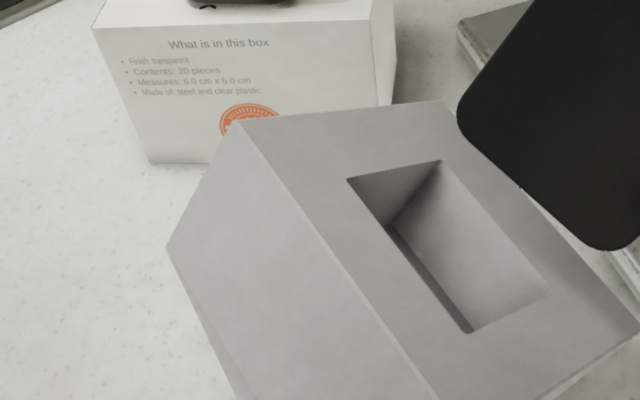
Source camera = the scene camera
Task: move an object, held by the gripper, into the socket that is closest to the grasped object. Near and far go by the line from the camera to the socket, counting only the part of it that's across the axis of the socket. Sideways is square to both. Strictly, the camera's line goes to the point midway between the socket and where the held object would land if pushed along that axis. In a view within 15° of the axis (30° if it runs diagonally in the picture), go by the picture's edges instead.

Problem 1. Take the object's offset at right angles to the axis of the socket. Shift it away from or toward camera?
Away

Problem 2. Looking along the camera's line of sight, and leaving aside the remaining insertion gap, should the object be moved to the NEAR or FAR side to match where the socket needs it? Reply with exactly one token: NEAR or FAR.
FAR

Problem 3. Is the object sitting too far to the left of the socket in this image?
No

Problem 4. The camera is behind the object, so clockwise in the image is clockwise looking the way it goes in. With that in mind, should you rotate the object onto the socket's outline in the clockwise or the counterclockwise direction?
Rotate it in the clockwise direction.

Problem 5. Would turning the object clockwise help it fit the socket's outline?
Yes.
